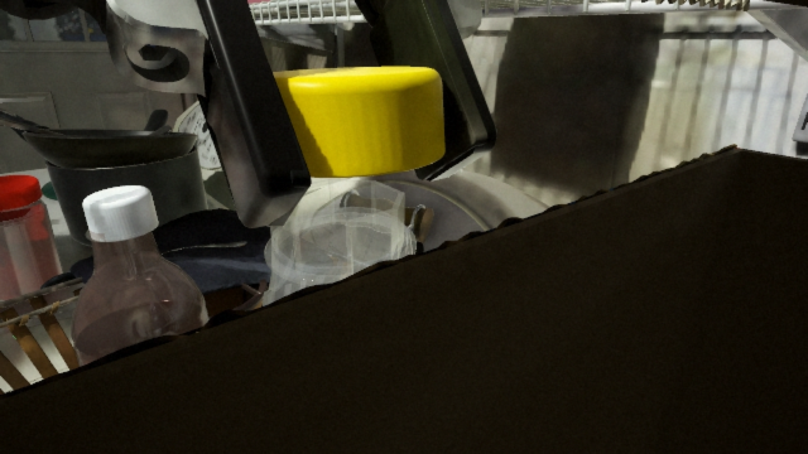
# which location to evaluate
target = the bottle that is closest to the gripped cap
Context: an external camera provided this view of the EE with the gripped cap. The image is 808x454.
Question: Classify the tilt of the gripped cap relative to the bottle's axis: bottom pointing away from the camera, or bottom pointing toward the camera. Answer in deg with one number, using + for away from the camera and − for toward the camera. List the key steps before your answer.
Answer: If it were straight, the gripped cap would be seen about 76° from end-on
It's seen about 78° from end-on
Its tail end leans 78 - 76 = 2° away from the camera, so its bottom points toward the camera
So: -2

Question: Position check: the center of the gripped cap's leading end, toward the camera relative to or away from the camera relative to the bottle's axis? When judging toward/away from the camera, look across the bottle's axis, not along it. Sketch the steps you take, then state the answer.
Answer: Bottom at [352, 155], bottle at [338, 197]
Gap along the axis ≈ 11.8 mm
Pushed straight on, it lands at [355, 211]
Its miss has a component of 14.9 px toward the camera
Scale that way ≈ 1.59 px/mm
Offset = 14.9 / 1.59 = 9.4 mm
So: Toward

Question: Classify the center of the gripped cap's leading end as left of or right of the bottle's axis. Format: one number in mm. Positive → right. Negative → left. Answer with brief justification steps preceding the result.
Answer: Bottom at [352, 155], bottle at [338, 197]
Gap along the axis ≈ 11.8 mm
Pushed straight on, it lands at [355, 211]
Its miss has a component of 15.7 px right
Scale that way ≈ 4.69 px/mm
Offset = 15.7 / 4.69 = 3.3 mm
So: 3.3

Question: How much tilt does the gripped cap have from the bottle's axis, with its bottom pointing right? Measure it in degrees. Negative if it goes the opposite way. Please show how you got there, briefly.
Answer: Bottom at [352, 155]
10 mm back along its center line: [348, 103]
If it were straight, that would be at [350, 103]
The difference has a component of 2.1 px left
At about 5.34 px/mm, that's 2.1 / 5.34 = 0.4 mm
Its tail end leans asin(0.4 / 10) = 2° that way, so its bottom points right
So: 2

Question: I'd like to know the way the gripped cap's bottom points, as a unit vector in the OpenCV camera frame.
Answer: [0.04, 0.93, 0.35]

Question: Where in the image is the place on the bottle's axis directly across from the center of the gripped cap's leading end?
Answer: [335, 145]

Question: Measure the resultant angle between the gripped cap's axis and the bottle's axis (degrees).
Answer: 3°
